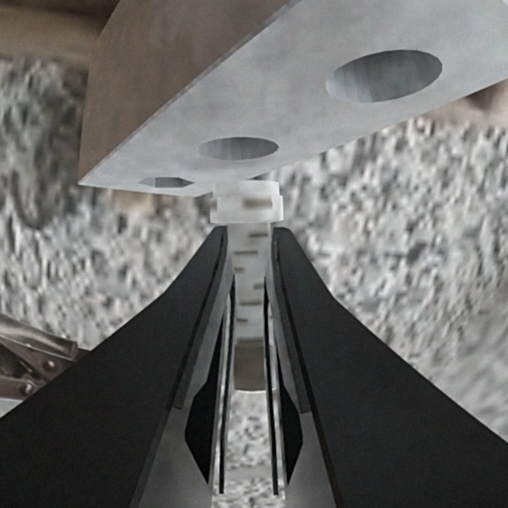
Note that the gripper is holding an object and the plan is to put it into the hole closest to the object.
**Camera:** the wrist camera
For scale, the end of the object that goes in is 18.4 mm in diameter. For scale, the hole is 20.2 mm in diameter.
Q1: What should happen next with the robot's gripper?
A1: Swing the object's back end 4.5° to the near side, pivoting on its leading end. Shift the object 1.6 mm left and 6.6 mm to the near side. Then slide it straight in.
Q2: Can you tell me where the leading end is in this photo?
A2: (245, 182)
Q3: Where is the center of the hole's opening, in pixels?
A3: (237, 149)
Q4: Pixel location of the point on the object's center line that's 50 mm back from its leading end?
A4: (254, 371)
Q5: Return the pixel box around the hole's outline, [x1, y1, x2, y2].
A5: [196, 136, 279, 160]
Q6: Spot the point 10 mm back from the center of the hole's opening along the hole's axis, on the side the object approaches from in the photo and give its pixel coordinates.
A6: (239, 189)
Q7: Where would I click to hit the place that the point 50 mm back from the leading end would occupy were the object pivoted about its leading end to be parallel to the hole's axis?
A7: (256, 375)
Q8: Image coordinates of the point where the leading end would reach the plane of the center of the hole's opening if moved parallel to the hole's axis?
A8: (244, 156)
